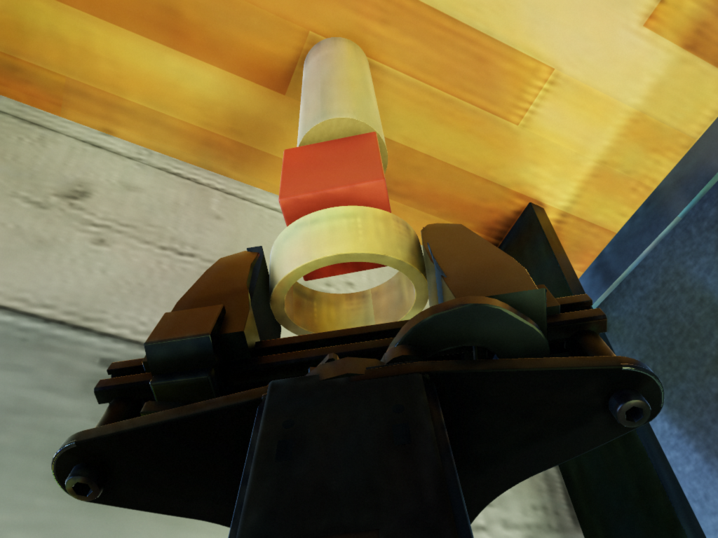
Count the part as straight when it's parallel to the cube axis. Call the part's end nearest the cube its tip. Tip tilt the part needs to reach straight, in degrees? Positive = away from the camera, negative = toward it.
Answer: +15°

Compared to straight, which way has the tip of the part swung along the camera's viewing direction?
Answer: Toward the camera

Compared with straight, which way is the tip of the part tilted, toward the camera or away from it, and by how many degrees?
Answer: Toward the camera, 15°

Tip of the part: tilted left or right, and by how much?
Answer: Left by 2°

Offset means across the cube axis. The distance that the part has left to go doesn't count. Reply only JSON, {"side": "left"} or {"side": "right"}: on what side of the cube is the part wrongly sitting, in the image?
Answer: {"side": "right"}

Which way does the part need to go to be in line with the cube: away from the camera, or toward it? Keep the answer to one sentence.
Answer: It needs to go toward the camera.

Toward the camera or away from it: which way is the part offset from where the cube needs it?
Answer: Away

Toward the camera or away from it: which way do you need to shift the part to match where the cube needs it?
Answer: Toward
